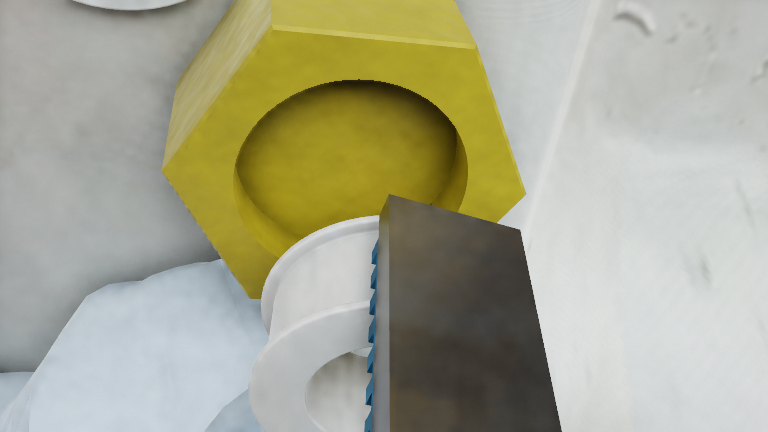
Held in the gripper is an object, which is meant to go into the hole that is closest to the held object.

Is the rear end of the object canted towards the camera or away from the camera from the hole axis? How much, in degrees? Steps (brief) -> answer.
If it were straight, the object would be seen about 44° from end-on
It's seen about 48° from end-on
Its rear end leans 48 - 44 = 4° away from the camera, so its leading end points towards the camera
Answer: Away, 4°

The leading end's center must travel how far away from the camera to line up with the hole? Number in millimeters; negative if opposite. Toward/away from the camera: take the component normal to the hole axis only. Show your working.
Leading end at (391, 310), hole at (352, 185)
Gap along the axis ≈ 22.8 mm
Pushed straight in, it lands at (372, 214)
Its miss has a component of 32.0 px away from the camera
Scale that way ≈ 4.97 px/mm
Offset = 32.0 / 4.97 = 6.4 mm
Answer: -6.4

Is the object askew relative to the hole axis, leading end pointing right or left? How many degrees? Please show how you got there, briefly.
Leading end at (391, 310)
10 mm back along its center line: (391, 366)
If it were straight, that would be at (401, 362)
The difference has a component of 10.0 px left
At about 7.55 px/mm, that's 10.0 / 7.55 = 1.3 mm
Its rear end leans asin(1.3 / 10) = 7° that way, so its leading end points right
Answer: Right, 7°

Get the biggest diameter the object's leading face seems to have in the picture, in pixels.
258 px

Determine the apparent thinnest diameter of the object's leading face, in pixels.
174 px

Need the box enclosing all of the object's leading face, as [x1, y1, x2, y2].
[262, 213, 519, 387]

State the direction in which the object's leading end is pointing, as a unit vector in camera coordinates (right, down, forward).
[0.00, -0.66, 0.75]

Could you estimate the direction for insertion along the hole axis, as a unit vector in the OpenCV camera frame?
[-0.12, -0.60, 0.79]

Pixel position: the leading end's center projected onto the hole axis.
(368, 280)
